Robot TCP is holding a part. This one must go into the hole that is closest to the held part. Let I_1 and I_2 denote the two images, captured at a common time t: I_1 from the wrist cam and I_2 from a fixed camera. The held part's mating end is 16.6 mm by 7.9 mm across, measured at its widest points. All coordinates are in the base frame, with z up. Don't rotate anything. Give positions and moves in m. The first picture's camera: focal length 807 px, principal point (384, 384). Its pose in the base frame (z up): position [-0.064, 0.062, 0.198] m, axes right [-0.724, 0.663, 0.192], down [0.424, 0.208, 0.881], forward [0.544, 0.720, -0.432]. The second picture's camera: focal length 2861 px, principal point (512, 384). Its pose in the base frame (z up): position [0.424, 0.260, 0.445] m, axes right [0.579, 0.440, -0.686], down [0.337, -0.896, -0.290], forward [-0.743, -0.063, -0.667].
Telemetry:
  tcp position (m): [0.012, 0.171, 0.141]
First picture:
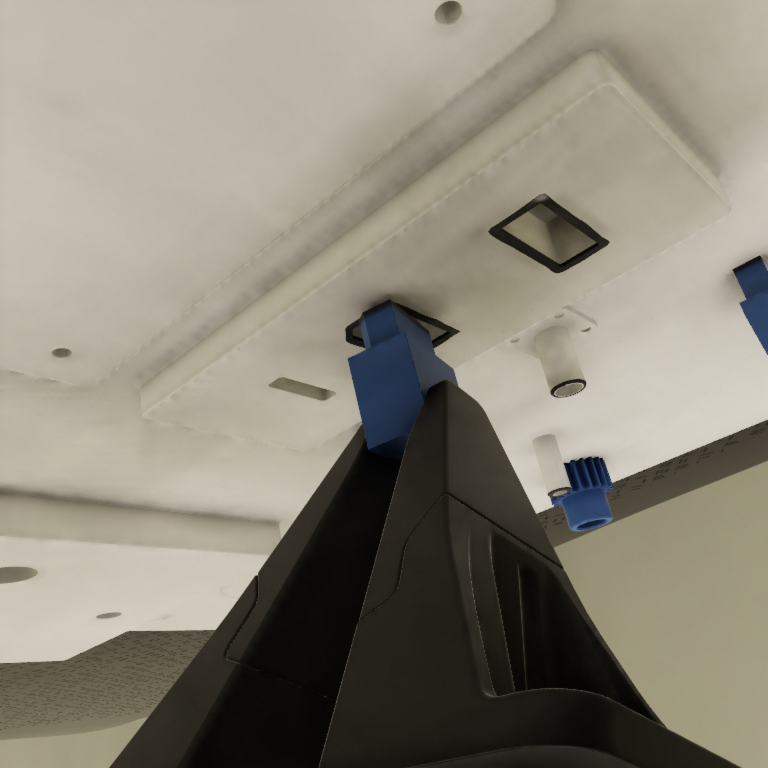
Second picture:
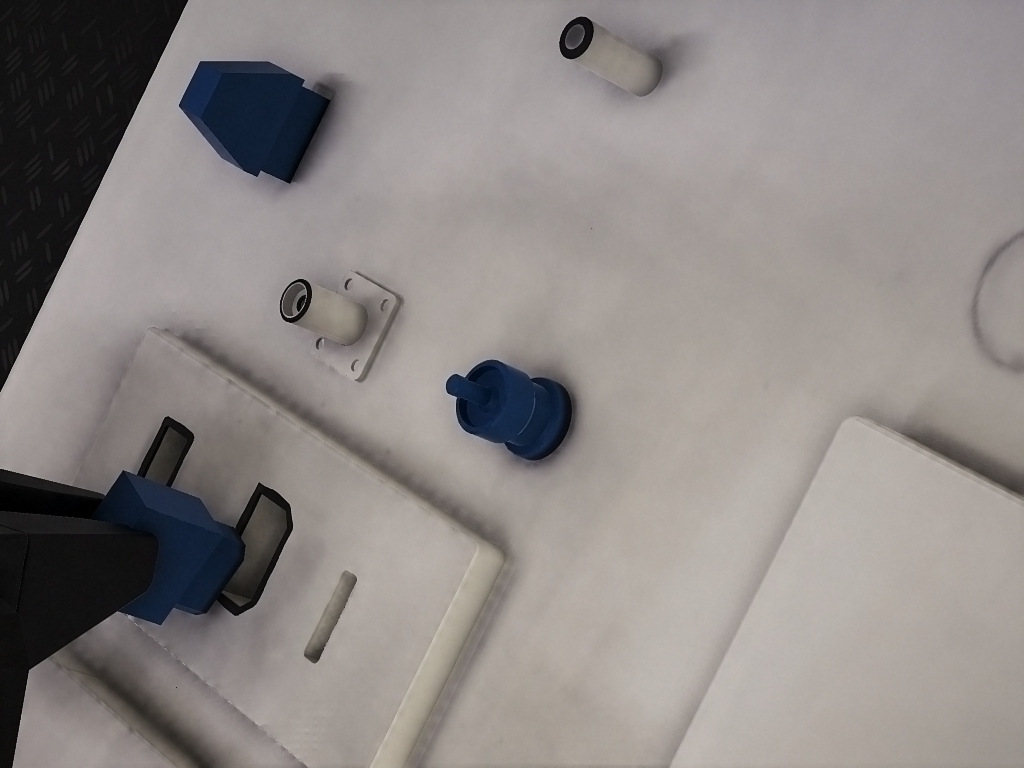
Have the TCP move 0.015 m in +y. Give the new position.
[0.012, 0.186, 0.141]
